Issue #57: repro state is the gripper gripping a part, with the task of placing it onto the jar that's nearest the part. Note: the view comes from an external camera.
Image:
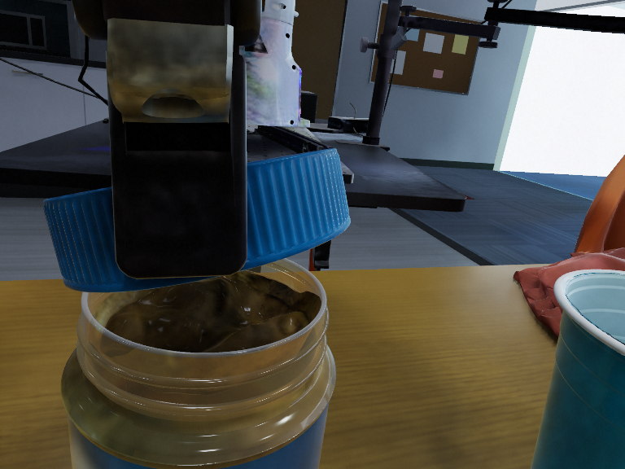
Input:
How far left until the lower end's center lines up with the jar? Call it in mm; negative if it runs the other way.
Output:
+0.6
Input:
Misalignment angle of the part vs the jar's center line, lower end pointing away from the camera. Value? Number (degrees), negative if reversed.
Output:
-11
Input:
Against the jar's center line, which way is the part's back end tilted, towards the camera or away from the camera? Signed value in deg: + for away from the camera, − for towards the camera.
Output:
+11
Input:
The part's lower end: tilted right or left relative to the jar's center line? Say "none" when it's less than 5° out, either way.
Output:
Right
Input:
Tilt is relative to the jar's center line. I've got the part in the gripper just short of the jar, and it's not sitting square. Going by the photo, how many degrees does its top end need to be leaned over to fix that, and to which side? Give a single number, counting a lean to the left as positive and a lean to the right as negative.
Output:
-15°
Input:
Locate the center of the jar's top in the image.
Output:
(212, 285)
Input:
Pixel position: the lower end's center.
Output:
(216, 243)
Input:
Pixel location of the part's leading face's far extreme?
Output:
(221, 224)
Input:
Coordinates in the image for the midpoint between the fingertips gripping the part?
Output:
(196, 267)
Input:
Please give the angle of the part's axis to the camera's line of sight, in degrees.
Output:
80
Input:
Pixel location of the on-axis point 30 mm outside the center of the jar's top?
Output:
(216, 178)
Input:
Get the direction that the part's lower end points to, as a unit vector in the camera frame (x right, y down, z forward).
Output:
[0.17, 0.97, 0.19]
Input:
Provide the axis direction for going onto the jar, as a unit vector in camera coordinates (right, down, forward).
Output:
[-0.12, 0.94, 0.33]
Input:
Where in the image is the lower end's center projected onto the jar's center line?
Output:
(214, 244)
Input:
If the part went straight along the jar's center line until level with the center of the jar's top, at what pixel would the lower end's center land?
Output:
(214, 284)
